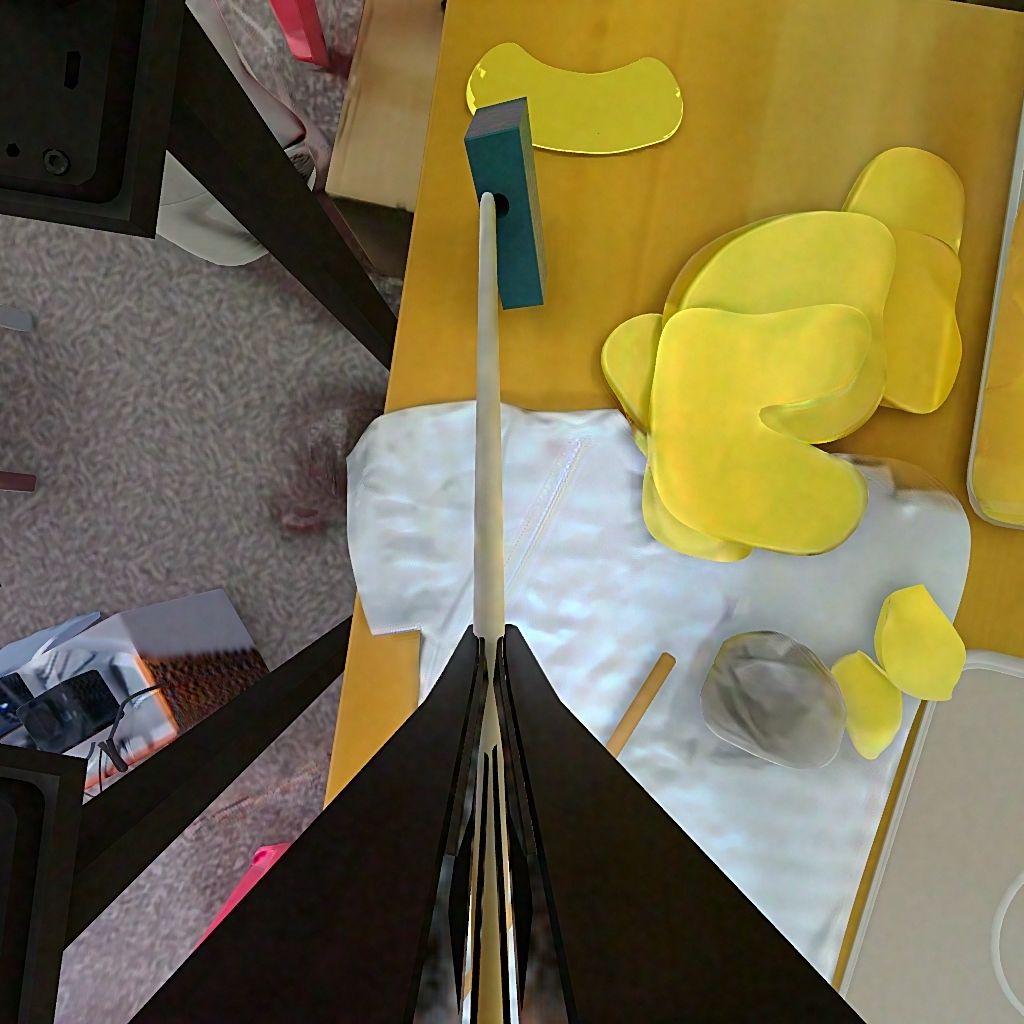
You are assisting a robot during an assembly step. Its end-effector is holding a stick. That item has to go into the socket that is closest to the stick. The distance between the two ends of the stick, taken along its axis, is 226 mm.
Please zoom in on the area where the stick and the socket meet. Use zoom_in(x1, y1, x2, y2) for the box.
zoom_in(410, 130, 550, 270)
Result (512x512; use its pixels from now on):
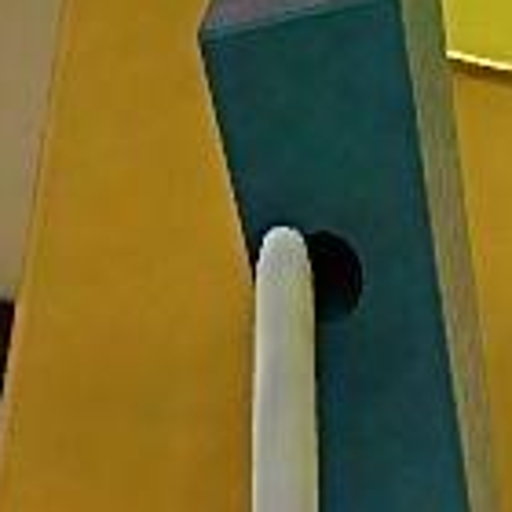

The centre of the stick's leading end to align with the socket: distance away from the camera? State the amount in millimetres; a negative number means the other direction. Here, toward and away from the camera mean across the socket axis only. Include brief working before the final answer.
Leading end at (284, 242), socket at (324, 278)
Gap along the axis ≈ 6.4 mm
Pushed straight in, it lands at (293, 210)
Its miss has a component of 49.0 px nearer to the camera
Scale that way ≈ 12.17 px/mm
Offset = 49.0 / 12.17 = 4.0 mm
=> 4.0

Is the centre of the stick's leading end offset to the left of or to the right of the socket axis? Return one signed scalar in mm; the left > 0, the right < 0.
4.3

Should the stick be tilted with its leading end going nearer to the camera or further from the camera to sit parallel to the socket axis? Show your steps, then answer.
If it were straight, the stick would be seen about 23° from end-on
It's seen about 35° from end-on
Its rear end leans 35 - 23 = 12° further from the camera, so its leading end points nearer to the camera
=> further
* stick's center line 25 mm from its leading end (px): (284, 458)
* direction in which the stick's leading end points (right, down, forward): [-0.02, -0.96, 0.27]
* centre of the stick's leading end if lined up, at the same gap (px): (316, 311)
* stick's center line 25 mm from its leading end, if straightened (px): (243, 383)
